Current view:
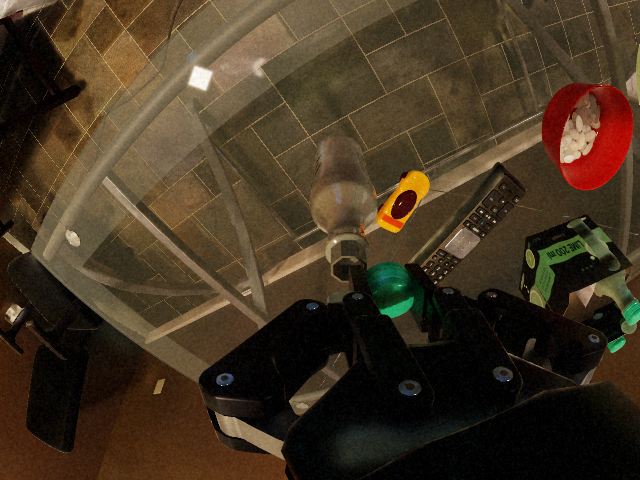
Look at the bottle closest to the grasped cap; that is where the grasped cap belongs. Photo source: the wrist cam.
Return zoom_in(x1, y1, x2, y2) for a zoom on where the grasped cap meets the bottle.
zoom_in(260, 190, 440, 370)
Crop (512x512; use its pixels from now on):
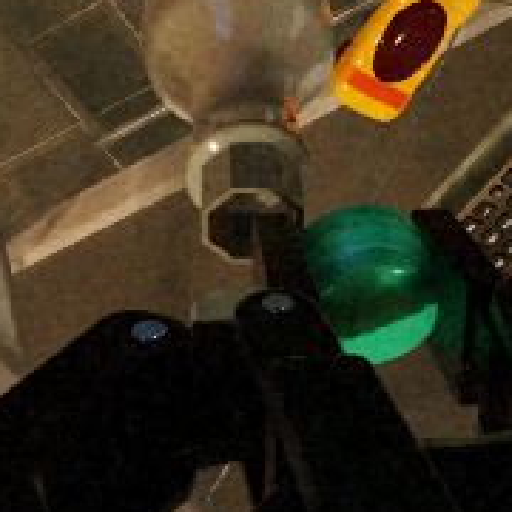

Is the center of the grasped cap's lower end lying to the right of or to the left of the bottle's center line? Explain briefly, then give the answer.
Leading end at [355, 255], bottle at [252, 227]
Gap along the axis ≈ 6.7 mm
Pushed straight on, it lands at [351, 231]
Its miss has a component of 97.5 px to the right
Scale that way ≈ 5.25 px/mm
Offset = 97.5 / 5.25 = 18.6 mm
Answer: Right

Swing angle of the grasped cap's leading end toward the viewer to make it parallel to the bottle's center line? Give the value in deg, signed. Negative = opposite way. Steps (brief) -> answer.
Leading end at [355, 255]
10 mm back along its center line: [364, 294]
If it were straight, that would be at [362, 295]
The difference has a component of 0.7 px toward the viewer
At about 3.75 px/mm, that's 0.7 / 3.75 = 0.2 mm
Its tail end leans asin(0.2 / 10) = 1° that way, so its leading end points away from the viewer
Answer: 1

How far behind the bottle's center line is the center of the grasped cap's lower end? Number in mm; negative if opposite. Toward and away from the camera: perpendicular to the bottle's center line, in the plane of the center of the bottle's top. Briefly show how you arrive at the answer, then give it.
Leading end at [355, 255], bottle at [252, 227]
Gap along the axis ≈ 6.7 mm
Pushed straight on, it lands at [351, 231]
Its miss has a component of 17.0 px away from the viewer
Scale that way ≈ 3.82 px/mm
Offset = 17.0 / 3.82 = 4.5 mm
Answer: 4.5
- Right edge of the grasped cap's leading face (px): [423, 245]
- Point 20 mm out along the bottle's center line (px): [257, 305]
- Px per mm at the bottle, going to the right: 5.3
